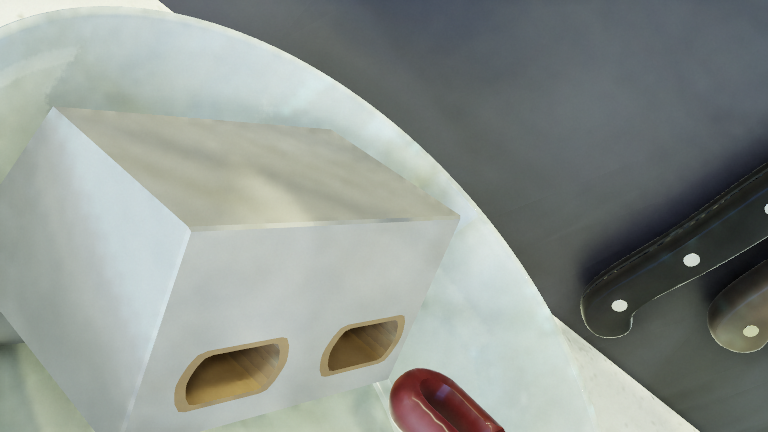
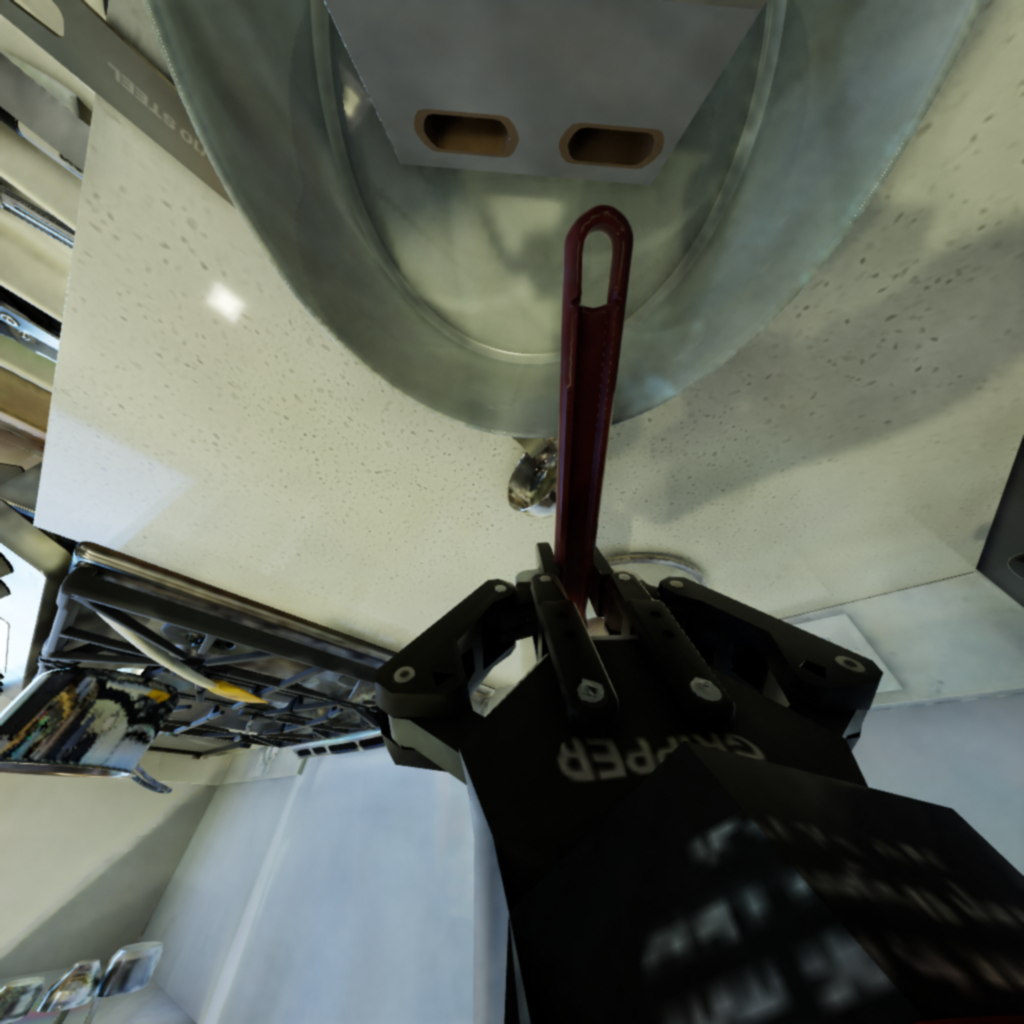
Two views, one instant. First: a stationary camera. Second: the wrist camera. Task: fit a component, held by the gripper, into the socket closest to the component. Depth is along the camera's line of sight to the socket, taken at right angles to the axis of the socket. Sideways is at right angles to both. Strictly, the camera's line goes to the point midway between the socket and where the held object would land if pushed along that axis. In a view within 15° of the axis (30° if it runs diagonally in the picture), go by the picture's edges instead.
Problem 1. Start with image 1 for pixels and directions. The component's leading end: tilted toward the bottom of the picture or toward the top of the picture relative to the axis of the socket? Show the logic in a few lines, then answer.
Leading end at (400, 377)
10 mm back along its center line: (431, 409)
If it were straight, that would be at (432, 405)
The difference has a component of 3.3 px toward the bottom of the picture
At about 4.66 px/mm, that's 3.3 / 4.66 = 0.7 mm
Its back end leans asin(0.7 / 10) = 4° that way, so its leading end points toward the top of the picture
Answer: up
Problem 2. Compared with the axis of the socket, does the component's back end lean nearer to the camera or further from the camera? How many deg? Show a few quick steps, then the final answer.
Leading end at (400, 377)
10 mm back along its center line: (431, 409)
If it were straight, that would be at (432, 405)
The difference has a component of 2.8 px further from the camera
At about 1.8 px/mm, that's 2.8 / 1.8 = 1.6 mm
Its back end leans asin(1.6 / 10) = 9° that way, so its leading end points nearer to the camera
Answer: further, 9 degrees
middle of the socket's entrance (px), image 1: (364, 345)
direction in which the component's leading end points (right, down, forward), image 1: [-0.68, -0.60, 0.42]
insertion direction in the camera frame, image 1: [-0.68, -0.49, 0.54]
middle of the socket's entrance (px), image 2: (610, 147)
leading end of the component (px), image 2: (601, 205)
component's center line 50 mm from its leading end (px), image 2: (586, 393)
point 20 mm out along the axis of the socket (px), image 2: (598, 238)
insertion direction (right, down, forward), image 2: [0.07, -0.94, -0.33]
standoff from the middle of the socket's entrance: 12.4 mm
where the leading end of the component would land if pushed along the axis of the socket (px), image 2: (608, 147)
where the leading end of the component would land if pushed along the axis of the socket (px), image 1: (362, 345)
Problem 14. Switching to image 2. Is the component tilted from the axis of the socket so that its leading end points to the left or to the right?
left
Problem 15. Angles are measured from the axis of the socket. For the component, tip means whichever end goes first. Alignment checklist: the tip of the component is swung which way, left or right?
left
